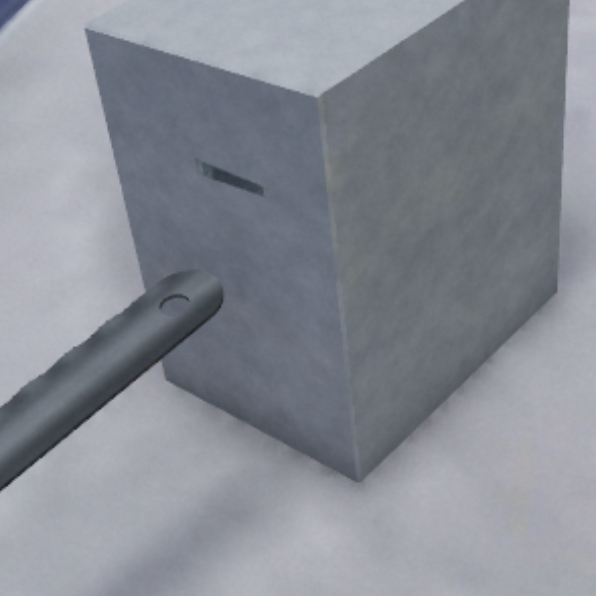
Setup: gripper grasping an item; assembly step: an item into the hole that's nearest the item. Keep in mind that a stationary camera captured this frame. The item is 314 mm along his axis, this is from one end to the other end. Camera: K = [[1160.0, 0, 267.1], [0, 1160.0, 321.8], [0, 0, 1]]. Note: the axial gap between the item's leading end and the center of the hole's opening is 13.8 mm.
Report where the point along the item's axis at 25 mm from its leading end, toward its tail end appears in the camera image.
[65, 394]
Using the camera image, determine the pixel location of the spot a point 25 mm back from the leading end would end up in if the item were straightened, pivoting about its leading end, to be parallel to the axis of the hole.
[68, 382]
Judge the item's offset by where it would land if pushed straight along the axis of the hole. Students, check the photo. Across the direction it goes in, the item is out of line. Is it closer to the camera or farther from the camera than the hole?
Closer
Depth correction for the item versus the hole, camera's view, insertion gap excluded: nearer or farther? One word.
farther
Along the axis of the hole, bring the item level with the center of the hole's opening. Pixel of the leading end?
[282, 225]
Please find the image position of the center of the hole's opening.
[232, 181]
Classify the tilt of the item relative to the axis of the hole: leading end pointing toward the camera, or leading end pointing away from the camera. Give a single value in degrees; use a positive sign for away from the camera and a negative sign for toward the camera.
-8
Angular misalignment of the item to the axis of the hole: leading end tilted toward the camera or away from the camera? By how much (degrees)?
toward, 8°
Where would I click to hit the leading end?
[212, 276]
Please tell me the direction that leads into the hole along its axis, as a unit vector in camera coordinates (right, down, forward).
[0.66, -0.52, 0.54]
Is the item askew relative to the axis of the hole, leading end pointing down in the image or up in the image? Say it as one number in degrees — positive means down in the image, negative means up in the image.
-3
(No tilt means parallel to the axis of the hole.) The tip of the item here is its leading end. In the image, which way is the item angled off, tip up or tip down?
Tip up
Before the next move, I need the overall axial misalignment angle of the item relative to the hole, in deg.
8°
